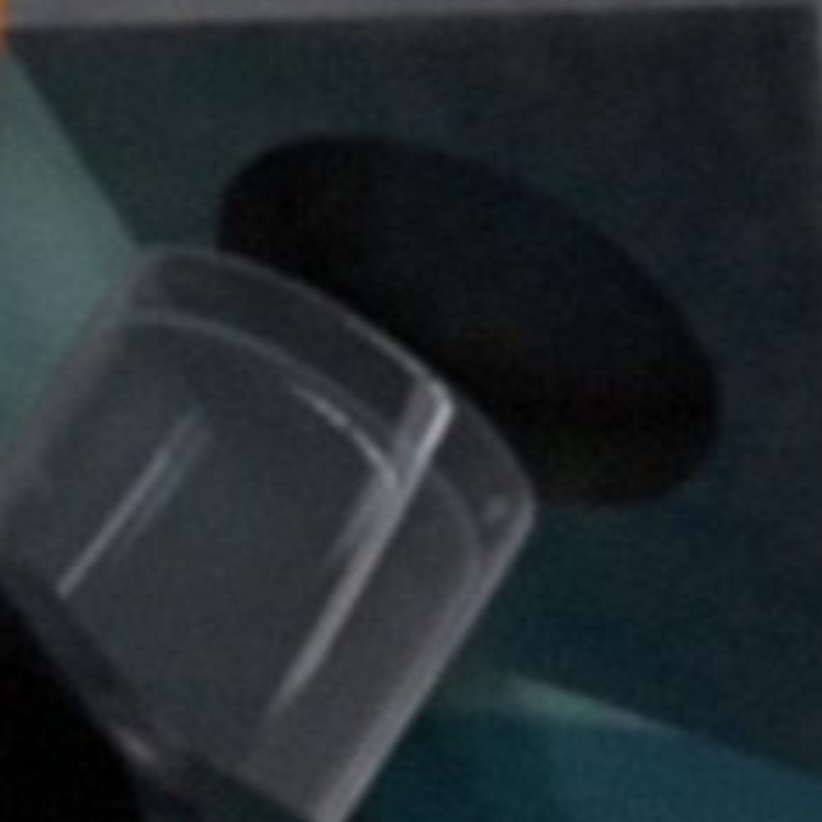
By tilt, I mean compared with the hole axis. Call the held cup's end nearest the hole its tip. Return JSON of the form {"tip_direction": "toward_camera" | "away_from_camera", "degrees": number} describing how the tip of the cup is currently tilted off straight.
{"tip_direction": "toward_camera", "degrees": 7}

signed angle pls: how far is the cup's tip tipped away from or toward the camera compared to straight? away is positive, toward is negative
-7°

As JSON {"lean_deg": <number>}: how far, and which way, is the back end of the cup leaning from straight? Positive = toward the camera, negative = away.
{"lean_deg": -7}

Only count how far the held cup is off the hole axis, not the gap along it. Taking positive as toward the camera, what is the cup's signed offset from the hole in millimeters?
-21.4 mm

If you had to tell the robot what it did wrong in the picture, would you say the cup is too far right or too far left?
I'd say it's too far left.

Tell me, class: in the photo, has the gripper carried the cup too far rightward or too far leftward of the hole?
It has carried it too far leftward.

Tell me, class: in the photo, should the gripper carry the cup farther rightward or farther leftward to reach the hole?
It should carry it farther rightward.

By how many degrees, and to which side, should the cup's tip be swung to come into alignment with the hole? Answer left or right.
2 degrees, left

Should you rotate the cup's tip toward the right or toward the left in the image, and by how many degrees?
Toward the left, 2°
